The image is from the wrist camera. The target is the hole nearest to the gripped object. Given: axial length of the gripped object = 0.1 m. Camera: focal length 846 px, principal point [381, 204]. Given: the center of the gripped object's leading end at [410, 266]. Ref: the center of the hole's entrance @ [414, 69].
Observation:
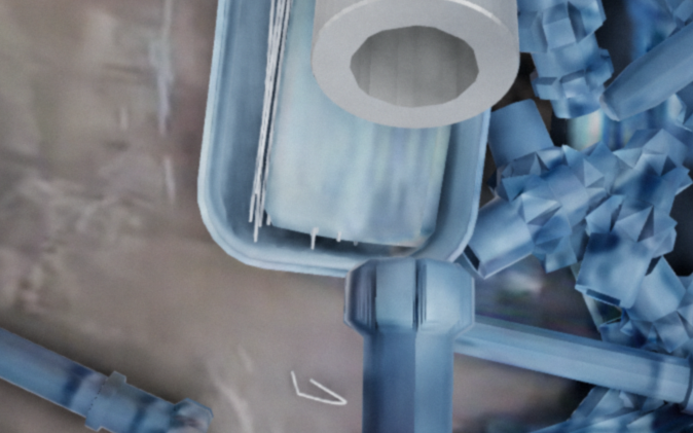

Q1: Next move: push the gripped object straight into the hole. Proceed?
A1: Not yet. Tilt the gripped object's tail end 15° towards the camera, pivoting on its leading end. Then guide it straight in.

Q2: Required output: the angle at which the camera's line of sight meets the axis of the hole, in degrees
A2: 51

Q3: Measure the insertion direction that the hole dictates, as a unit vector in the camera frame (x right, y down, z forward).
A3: [0.03, -0.87, 0.50]

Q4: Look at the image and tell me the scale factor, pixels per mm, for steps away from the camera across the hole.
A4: 4.0

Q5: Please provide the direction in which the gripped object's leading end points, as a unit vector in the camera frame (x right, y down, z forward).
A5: [0.03, -0.97, 0.25]

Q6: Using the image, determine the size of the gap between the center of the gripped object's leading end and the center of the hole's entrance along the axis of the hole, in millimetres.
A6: 35.2

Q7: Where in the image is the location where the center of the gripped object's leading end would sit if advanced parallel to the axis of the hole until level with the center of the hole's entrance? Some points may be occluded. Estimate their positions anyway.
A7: [414, 68]

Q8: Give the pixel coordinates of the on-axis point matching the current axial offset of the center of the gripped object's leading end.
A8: [410, 267]
